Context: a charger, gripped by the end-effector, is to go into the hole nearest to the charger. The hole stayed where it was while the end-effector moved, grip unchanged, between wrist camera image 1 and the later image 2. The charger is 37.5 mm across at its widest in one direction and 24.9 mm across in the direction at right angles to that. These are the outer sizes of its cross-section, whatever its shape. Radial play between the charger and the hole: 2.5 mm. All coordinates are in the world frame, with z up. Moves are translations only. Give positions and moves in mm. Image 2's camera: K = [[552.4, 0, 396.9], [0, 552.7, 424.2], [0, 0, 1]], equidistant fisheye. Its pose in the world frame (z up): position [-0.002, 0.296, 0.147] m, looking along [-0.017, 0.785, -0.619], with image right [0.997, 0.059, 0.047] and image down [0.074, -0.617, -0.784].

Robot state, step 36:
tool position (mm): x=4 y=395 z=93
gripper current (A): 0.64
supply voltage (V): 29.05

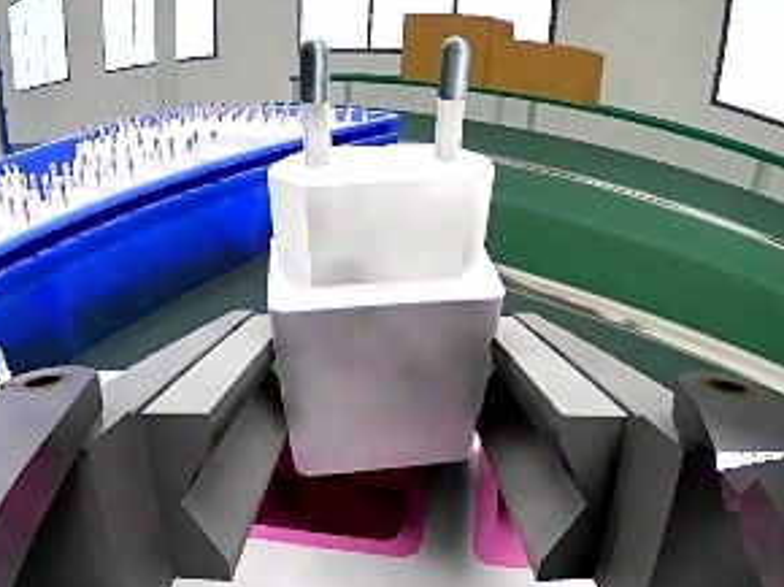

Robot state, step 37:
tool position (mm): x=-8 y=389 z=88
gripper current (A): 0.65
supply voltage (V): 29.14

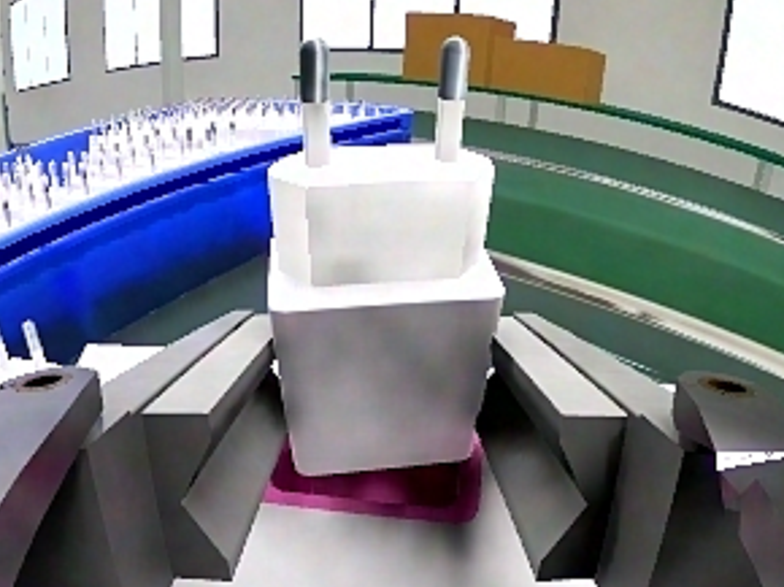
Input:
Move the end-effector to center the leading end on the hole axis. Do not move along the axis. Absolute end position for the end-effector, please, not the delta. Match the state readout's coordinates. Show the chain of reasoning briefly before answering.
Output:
Now at x=-8 y=389 z=88
Move by x=-3 y=0 z=0
x: -8 - 3 = -11
y: 389 + 0 = 389
z: 88 + 0 = 88
Final answer: x=-11 y=389 z=88
